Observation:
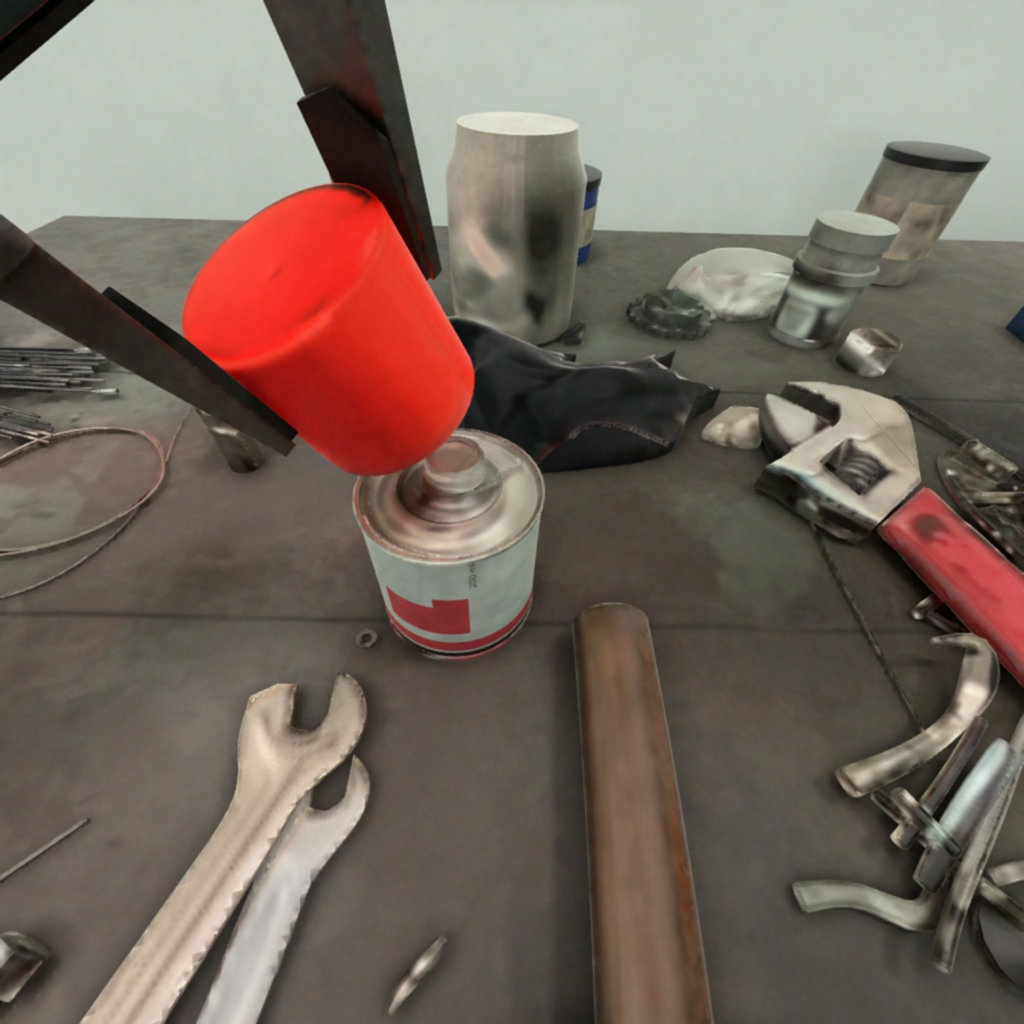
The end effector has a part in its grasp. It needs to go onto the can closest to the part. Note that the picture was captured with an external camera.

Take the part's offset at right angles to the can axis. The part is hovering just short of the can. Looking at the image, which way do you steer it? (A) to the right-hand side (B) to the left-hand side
A
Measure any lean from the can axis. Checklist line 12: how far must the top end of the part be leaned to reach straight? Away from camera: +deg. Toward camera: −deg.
14.0°
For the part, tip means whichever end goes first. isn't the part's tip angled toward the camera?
no
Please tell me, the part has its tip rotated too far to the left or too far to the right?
Too far to the right.
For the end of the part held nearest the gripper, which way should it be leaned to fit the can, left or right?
right
